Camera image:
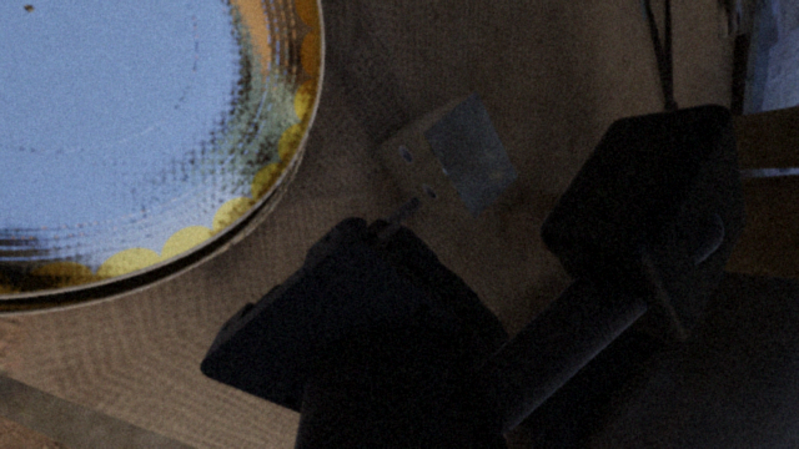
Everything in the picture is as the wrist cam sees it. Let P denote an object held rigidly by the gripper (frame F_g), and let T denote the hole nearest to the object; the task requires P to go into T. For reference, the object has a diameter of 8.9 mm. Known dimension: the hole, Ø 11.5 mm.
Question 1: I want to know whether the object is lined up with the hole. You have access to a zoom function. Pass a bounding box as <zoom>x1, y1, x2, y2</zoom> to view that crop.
<zoom>350, 170, 480, 300</zoom>
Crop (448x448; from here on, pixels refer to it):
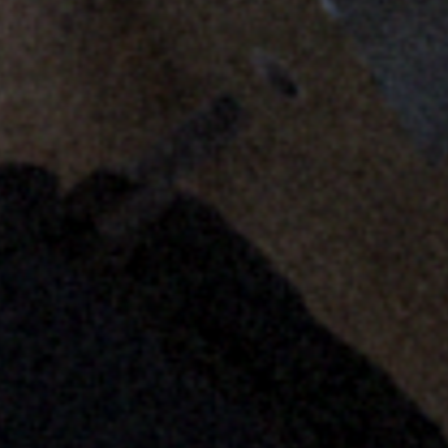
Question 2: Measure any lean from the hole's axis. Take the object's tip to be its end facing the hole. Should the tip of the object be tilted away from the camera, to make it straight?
Yes
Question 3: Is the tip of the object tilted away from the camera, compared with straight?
No
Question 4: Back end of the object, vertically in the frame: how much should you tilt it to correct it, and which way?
4°, down
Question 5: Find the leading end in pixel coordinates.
(239, 106)
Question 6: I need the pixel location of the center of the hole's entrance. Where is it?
(276, 77)
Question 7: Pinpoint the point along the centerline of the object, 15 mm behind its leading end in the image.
(179, 151)
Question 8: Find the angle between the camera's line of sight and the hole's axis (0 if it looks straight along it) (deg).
67
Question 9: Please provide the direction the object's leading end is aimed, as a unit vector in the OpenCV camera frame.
[0.79, -0.61, 0.07]
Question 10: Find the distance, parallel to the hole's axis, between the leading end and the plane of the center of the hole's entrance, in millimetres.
8.9 mm
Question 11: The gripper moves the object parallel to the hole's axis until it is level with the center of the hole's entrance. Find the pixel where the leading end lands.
(271, 78)
